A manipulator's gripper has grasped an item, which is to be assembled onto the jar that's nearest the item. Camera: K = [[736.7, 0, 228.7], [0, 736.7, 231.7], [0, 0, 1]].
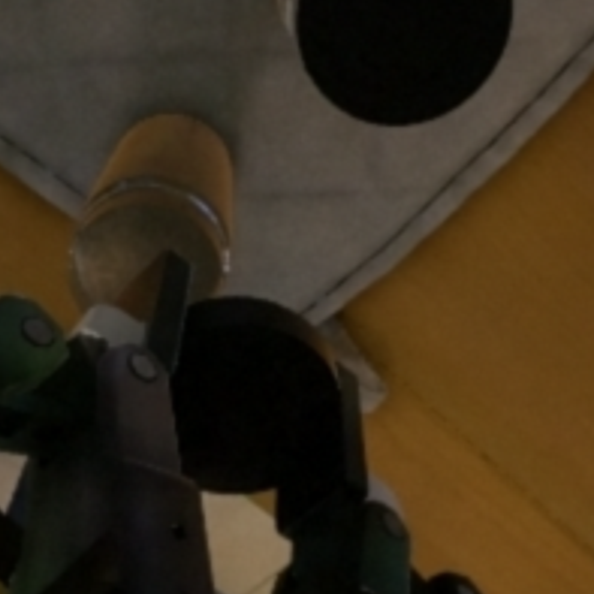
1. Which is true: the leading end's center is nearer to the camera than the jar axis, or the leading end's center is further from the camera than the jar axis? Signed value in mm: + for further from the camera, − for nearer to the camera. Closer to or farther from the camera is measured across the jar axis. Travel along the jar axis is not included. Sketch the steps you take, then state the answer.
Leading end at (234, 383), jar at (145, 277)
Gap along the axis ≈ 17.9 mm
Pushed straight on, it lands at (234, 341)
Its miss has a component of 54.5 px further from the camera
Scale that way ≈ 3.85 px/mm
Offset = 54.5 / 3.85 = 14.2 mm
=> 14.2

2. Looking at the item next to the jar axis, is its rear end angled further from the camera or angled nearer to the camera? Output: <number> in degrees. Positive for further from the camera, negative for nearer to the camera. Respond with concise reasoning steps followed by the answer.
If it were straight, the item would be seen about 33° from end-on
It's seen about 37° from end-on
Its rear end leans 37 - 33 = 4° further from the camera, so its leading end points nearer to the camera
=> 4

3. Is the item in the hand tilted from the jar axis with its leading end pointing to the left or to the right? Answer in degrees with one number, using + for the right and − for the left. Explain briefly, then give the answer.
Leading end at (234, 383)
10 mm back along its center line: (236, 413)
If it were straight, that would be at (235, 410)
The difference has a component of 1.5 px to the right
At about 4.96 px/mm, that's 1.5 / 4.96 = 0.3 mm
Its rear end leans asin(0.3 / 10) = 2° that way, so its leading end points to the left
=> -2

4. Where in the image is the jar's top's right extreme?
(223, 285)

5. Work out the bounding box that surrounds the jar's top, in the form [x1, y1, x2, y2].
[67, 203, 223, 344]

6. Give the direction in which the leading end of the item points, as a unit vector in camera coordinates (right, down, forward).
[-0.02, -0.42, 0.91]

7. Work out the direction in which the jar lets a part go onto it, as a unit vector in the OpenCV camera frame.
[0.00, -0.36, 0.93]
